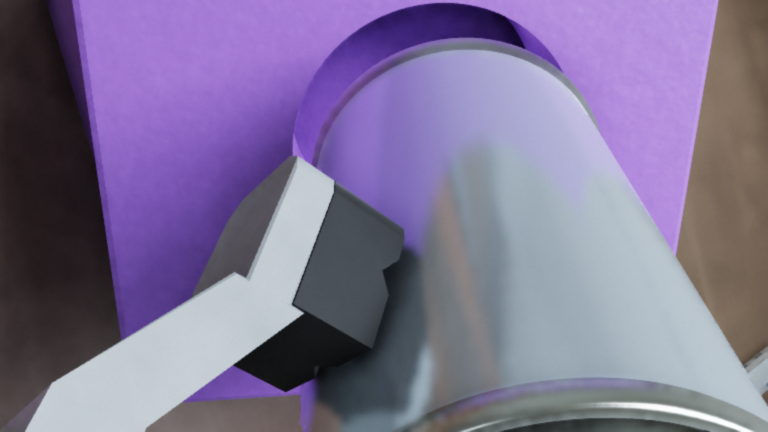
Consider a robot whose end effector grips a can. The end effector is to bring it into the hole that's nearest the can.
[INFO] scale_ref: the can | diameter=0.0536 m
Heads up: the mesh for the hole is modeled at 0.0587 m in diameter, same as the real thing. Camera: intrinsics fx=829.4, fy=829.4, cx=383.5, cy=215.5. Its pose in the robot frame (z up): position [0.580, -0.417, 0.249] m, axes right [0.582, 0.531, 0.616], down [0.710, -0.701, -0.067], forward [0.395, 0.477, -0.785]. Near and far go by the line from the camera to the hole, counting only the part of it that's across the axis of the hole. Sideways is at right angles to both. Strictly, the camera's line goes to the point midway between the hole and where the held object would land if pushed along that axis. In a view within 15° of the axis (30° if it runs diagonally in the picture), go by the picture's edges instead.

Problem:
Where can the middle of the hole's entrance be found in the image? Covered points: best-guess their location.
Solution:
(437, 149)

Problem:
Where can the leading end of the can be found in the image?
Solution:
(456, 176)

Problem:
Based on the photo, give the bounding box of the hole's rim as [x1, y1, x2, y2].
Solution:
[292, 2, 576, 276]

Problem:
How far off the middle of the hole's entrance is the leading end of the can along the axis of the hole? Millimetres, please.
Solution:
17 mm

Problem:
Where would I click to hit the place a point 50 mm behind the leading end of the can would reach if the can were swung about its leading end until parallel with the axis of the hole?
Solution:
(531, 314)

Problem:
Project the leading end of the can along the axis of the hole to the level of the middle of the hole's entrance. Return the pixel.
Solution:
(439, 146)

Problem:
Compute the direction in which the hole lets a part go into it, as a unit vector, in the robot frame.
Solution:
[0.00, 0.65, -0.76]

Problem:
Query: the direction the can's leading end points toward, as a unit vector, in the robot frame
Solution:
[-0.04, 0.75, -0.66]

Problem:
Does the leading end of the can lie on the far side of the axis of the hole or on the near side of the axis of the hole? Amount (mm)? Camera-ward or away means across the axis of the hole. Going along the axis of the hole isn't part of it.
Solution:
0 mm

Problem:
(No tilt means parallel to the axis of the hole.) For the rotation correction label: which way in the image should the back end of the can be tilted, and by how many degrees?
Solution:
Right, 7.2°

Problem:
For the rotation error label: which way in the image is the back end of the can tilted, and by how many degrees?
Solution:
Left, 7.2°

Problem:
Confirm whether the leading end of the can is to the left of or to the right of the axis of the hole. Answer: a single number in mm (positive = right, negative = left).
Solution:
1

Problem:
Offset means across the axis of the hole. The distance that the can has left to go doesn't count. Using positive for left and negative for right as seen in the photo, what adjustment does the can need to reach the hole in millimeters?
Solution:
+1 mm

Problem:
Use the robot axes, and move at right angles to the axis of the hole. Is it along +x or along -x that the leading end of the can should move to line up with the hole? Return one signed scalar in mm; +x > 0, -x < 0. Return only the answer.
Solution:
0

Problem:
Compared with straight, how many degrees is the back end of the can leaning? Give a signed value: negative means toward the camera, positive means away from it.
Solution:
+3.6°

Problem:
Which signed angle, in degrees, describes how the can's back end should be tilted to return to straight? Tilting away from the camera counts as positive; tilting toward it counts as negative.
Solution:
-3.6°
